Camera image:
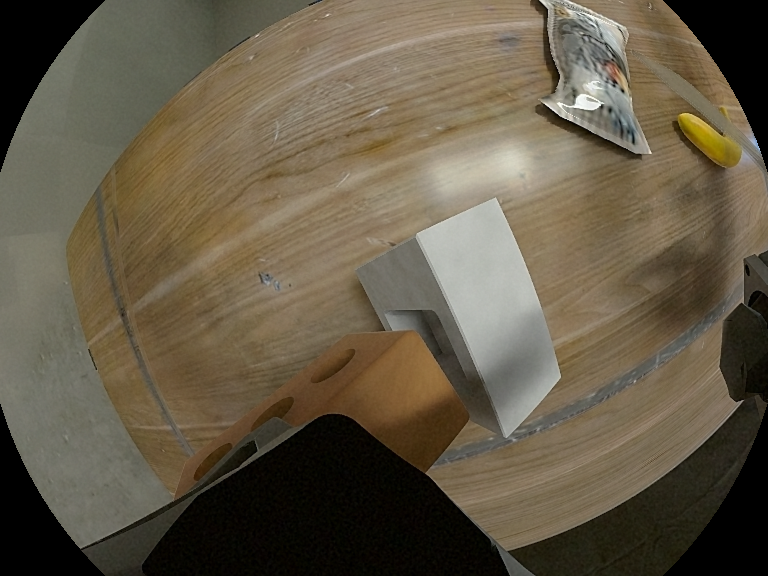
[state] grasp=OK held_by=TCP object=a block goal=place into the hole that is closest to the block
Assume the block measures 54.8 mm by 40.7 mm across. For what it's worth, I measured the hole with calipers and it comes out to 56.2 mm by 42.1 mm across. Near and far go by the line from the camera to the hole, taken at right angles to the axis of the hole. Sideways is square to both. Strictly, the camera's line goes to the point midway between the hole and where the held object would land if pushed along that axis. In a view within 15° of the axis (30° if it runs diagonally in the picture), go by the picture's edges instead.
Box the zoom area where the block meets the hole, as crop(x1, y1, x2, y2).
crop(330, 180, 630, 480)
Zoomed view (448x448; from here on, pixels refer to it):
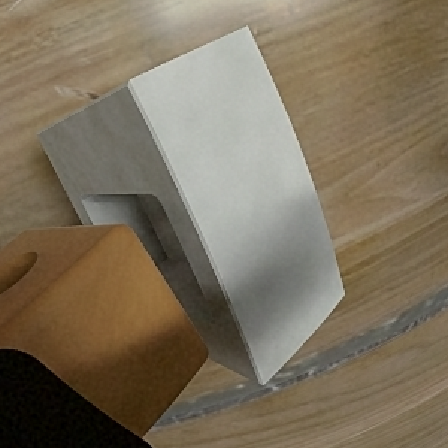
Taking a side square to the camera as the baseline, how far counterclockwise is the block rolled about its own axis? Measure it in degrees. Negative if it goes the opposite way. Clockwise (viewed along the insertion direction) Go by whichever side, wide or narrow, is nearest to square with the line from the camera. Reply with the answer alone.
-27
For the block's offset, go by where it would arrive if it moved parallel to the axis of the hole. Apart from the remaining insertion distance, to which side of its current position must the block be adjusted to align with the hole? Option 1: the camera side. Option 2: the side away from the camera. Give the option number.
2
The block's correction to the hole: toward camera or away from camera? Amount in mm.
Away from camera, 14.4 mm.
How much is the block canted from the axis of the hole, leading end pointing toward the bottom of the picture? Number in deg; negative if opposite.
-10
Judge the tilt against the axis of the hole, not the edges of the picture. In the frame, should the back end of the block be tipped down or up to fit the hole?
up
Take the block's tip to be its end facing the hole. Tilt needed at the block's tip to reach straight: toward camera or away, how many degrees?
Toward, 7°
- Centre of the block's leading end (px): [110, 282]
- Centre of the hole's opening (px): [138, 252]
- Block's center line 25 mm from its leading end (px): [44, 345]
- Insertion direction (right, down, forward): [0.82, -0.45, 0.34]
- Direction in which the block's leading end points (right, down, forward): [0.68, -0.53, 0.50]
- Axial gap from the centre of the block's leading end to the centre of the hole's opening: 16.8 mm
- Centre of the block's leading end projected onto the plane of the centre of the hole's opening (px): [158, 249]
